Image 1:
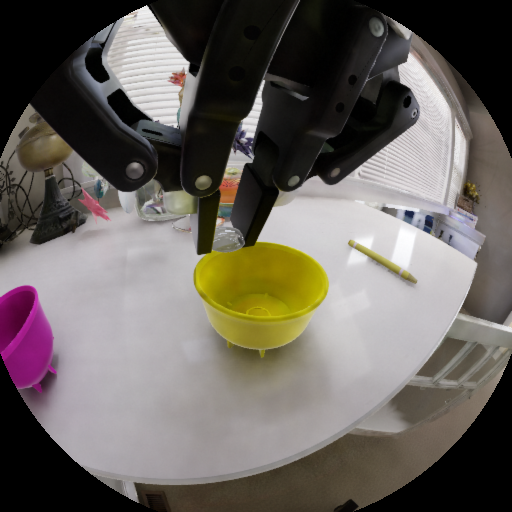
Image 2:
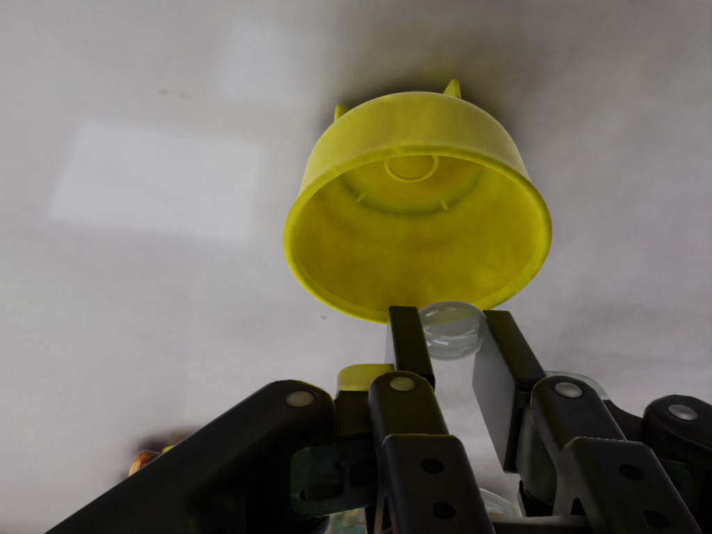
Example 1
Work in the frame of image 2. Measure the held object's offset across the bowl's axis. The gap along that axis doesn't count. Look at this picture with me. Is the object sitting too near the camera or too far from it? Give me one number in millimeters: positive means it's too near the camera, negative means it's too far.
-22 mm

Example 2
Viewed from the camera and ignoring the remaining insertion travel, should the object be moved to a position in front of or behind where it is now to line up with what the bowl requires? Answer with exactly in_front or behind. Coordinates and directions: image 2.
in_front

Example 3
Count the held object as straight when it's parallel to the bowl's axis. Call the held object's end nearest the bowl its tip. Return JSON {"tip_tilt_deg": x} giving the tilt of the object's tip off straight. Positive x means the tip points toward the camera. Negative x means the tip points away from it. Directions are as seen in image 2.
{"tip_tilt_deg": -4}

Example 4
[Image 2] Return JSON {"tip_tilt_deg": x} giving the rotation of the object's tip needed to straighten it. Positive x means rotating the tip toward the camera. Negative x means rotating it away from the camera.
{"tip_tilt_deg": 4}

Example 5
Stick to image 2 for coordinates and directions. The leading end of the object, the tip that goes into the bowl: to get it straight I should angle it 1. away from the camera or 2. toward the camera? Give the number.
2

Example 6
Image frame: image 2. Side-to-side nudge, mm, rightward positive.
-6 mm
